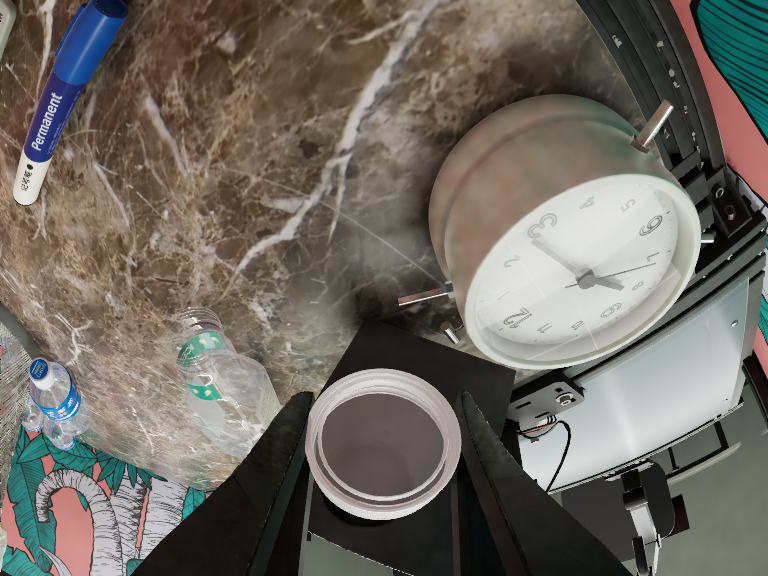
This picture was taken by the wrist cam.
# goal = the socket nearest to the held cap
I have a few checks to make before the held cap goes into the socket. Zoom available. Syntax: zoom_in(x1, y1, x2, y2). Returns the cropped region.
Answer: zoom_in(250, 340, 480, 570)
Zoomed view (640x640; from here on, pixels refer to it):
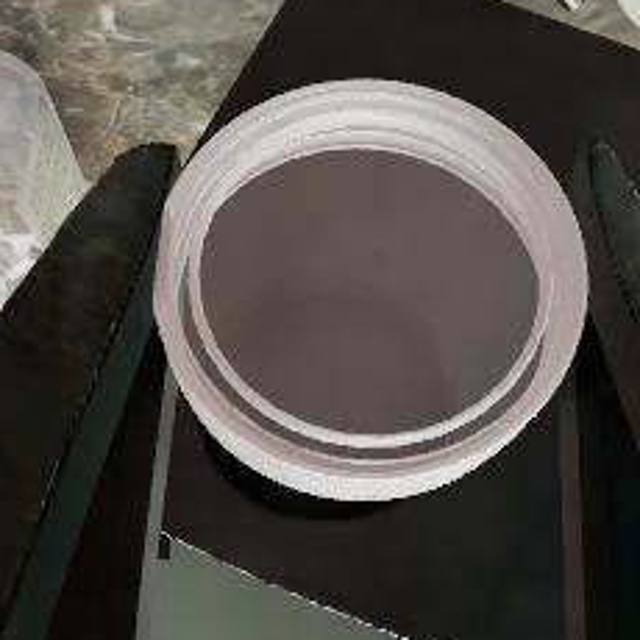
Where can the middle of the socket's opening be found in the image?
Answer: [324, 394]
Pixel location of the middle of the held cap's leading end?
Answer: [362, 310]
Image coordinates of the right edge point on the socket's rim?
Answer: [456, 395]
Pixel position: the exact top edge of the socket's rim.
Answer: [326, 275]
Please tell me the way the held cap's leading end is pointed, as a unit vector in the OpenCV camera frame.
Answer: [-0.07, 0.69, 0.72]
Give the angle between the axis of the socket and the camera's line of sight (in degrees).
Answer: 13 deg
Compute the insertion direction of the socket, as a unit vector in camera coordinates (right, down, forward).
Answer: [-0.06, 0.70, 0.71]
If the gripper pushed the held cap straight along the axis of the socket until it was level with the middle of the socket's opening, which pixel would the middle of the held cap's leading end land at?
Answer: [344, 420]
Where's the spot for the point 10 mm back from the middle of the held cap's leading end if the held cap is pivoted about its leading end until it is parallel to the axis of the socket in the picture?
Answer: [367, 280]
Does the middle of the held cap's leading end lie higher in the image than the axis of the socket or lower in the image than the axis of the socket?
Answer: Lower
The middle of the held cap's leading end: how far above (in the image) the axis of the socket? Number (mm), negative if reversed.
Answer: -4
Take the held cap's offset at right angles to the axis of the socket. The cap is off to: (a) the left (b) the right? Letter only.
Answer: b
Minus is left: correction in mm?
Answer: -3 mm
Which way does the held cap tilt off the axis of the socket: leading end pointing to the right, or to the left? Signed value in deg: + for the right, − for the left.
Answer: -1
